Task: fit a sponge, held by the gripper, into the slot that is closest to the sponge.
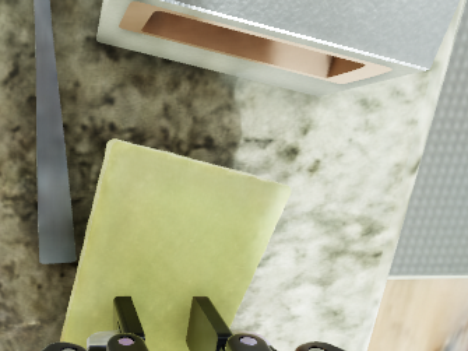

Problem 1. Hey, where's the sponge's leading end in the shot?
(199, 160)
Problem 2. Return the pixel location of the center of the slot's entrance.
(250, 47)
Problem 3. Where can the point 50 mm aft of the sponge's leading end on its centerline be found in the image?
(157, 284)
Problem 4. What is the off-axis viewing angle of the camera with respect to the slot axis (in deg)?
74.9°
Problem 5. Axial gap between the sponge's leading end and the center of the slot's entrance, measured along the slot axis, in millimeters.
36 mm
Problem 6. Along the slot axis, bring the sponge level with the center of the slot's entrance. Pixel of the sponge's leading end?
(231, 49)
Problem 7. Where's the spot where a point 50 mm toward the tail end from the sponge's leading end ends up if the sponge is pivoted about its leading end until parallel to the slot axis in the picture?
(164, 289)
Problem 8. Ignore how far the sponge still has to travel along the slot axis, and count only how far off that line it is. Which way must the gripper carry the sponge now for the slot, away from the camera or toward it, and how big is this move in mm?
Toward the camera, 5 mm.
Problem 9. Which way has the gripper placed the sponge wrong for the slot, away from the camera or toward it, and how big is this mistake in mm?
Away from the camera, 5 mm.
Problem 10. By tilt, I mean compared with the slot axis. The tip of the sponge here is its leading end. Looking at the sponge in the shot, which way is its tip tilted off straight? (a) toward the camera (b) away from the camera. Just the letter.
a
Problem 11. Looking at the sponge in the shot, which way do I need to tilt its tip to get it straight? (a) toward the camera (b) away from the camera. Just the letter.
b
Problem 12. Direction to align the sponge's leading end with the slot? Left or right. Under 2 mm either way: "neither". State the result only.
Right
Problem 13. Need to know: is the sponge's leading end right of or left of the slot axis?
Left
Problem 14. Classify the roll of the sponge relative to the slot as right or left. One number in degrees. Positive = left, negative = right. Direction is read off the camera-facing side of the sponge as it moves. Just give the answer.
1.4
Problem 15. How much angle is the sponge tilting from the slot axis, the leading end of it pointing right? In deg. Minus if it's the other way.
3.7
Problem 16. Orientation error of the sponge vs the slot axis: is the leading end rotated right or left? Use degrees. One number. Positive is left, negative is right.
-3.7
